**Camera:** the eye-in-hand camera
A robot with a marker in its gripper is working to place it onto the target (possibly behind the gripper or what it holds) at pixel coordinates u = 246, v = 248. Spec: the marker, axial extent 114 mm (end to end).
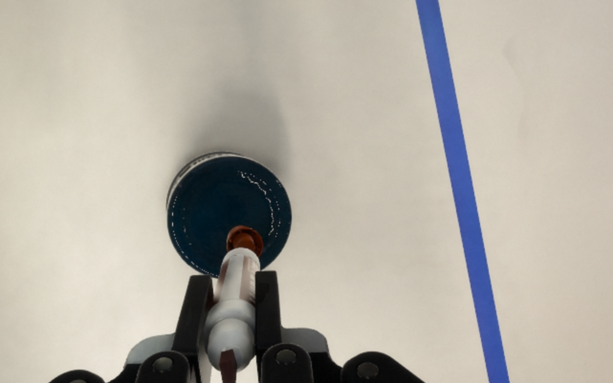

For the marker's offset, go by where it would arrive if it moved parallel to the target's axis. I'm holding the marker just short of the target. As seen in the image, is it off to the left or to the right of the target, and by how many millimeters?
To the left, 3.8 mm
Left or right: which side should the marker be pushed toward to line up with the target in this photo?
right
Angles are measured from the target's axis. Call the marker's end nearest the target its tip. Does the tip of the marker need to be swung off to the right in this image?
No.
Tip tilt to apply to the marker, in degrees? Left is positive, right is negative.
+8°
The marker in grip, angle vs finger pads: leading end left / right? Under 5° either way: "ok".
ok
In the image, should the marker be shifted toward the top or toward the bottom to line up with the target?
Toward the top
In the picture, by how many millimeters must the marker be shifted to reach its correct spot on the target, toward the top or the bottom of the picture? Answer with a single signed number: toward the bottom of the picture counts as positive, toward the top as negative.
-6.5 mm
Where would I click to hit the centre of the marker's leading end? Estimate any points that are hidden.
(241, 266)
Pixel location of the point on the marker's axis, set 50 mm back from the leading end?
(237, 296)
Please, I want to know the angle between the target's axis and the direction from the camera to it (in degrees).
13°
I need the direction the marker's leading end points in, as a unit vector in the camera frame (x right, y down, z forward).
[-0.04, -0.08, 1.00]
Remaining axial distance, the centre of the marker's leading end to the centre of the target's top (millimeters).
Unclear when looking along the axis: roughly 0 to 24 mm. A look from the side would help.
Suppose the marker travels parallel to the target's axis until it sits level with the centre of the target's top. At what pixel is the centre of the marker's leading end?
(238, 261)
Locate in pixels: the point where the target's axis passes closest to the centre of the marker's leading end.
(249, 252)
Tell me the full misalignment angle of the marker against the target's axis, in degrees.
8°
